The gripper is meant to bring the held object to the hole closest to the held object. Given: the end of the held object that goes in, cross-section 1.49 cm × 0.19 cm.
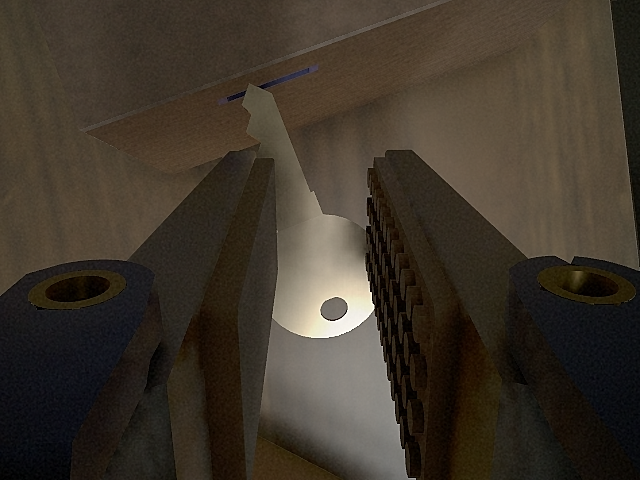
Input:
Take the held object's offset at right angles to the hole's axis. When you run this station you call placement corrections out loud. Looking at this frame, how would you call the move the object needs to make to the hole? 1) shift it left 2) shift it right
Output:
2
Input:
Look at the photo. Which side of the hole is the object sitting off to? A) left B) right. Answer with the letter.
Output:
A
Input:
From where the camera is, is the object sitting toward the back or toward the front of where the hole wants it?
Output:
front
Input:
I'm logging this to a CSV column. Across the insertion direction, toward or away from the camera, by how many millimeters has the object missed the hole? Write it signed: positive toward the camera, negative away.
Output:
10
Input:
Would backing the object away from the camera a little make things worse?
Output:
No
